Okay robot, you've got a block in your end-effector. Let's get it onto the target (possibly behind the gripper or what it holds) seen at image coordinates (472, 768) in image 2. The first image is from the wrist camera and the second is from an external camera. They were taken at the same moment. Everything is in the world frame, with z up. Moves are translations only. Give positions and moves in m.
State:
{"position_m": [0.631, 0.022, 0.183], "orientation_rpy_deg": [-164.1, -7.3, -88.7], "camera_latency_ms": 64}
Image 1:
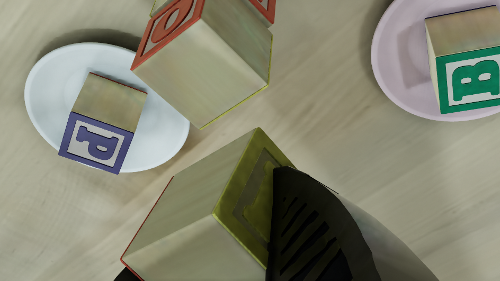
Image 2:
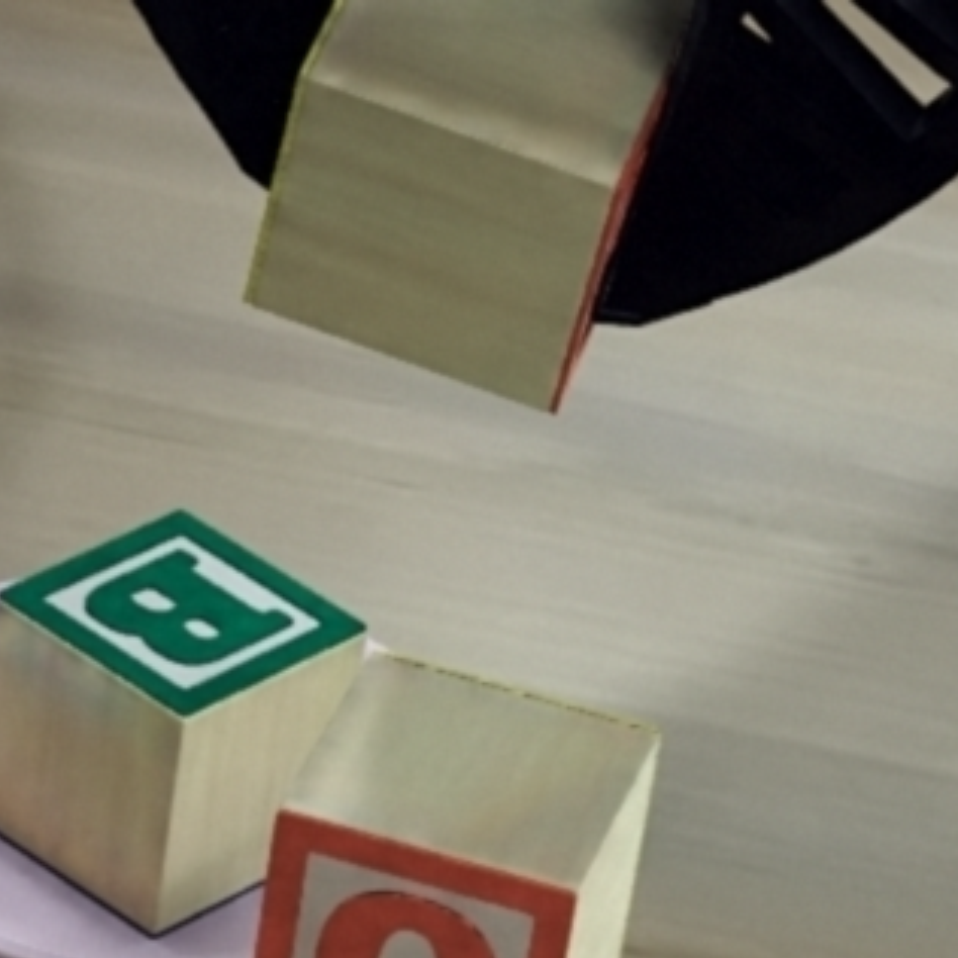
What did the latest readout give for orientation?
[-164.1, -7.3, -88.7]
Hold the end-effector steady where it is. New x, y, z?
[0.631, 0.022, 0.183]
